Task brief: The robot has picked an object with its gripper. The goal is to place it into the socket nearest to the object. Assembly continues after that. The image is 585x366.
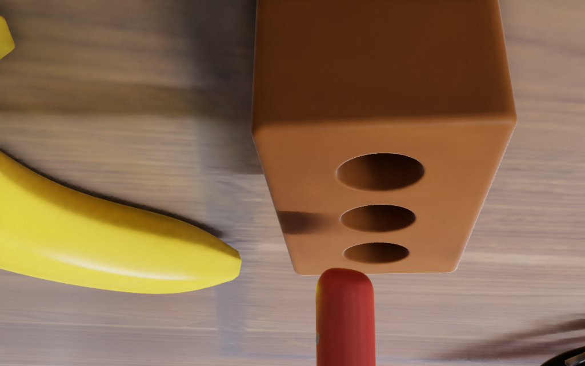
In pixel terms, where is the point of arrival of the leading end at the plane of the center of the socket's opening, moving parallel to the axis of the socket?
(343, 222)
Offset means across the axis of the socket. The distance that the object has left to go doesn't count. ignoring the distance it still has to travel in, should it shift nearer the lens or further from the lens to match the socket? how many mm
nearer the lens, 1.1 mm
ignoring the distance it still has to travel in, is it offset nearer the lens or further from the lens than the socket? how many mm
further from the lens, 1.1 mm
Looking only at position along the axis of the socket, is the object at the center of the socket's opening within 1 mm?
no
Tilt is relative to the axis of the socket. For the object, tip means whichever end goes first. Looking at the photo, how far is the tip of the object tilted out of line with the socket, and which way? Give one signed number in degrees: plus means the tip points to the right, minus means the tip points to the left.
5°
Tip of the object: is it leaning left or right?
Right.
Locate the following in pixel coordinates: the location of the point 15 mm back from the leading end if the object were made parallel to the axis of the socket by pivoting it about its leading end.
(345, 327)
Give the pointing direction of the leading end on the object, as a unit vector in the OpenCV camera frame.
[0.10, -0.89, 0.44]
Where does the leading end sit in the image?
(344, 271)
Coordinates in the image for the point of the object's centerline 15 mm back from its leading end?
(340, 327)
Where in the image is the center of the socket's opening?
(377, 219)
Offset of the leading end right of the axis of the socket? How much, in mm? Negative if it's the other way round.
-9.3
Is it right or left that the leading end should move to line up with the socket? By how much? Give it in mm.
right, 9.3 mm
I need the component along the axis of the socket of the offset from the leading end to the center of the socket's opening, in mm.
13.8 mm
